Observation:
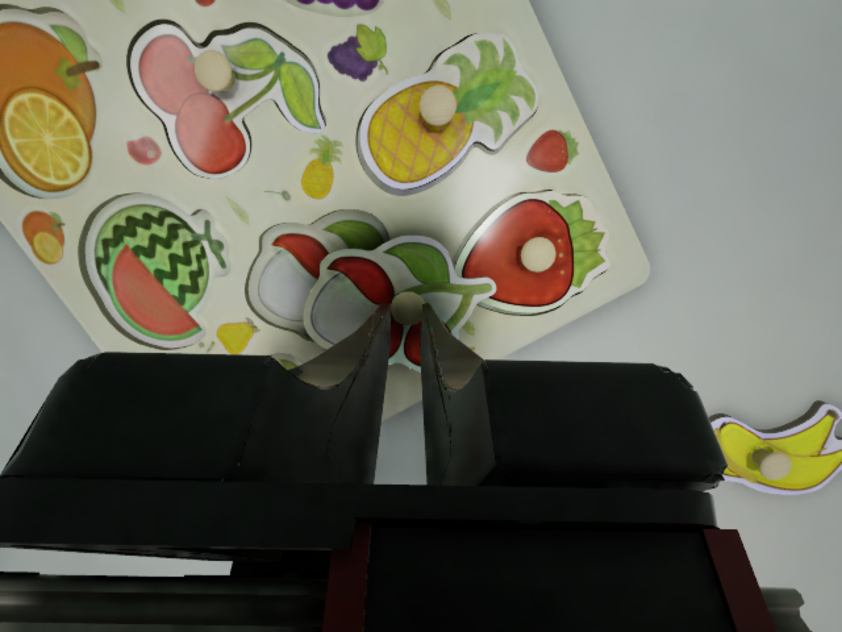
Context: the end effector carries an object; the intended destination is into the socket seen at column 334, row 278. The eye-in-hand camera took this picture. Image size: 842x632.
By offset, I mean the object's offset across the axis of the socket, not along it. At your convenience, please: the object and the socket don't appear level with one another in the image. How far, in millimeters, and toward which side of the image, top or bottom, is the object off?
Toward the bottom, 9 mm
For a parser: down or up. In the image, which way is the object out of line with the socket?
down
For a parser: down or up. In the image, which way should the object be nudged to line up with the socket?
up
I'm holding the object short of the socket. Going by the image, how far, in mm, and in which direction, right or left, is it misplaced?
26 mm, right
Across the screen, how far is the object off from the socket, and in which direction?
26 mm to the right
